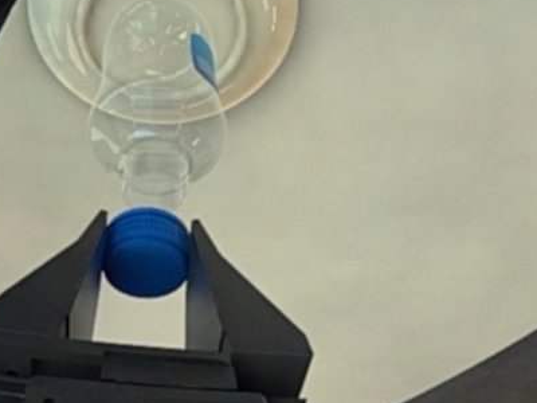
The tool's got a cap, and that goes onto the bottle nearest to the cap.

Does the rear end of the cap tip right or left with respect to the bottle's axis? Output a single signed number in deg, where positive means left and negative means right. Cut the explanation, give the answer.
0.0
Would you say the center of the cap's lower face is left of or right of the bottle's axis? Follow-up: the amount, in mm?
Left, 2 mm
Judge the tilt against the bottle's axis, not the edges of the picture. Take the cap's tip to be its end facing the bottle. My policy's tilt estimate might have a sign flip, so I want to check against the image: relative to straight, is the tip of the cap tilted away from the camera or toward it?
The tip is tilted away from the camera.
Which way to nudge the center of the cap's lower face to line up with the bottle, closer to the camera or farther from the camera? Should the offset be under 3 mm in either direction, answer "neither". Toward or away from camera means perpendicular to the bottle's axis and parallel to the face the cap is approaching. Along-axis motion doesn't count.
neither
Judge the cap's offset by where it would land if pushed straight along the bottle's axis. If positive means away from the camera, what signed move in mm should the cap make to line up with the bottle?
-2 mm
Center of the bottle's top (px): (154, 194)
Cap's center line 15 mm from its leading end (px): (145, 269)
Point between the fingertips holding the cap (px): (151, 229)
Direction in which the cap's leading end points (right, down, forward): [0.02, -0.69, 0.73]
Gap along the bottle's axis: 23 mm
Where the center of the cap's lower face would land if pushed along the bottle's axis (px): (148, 197)
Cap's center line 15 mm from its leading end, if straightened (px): (145, 271)
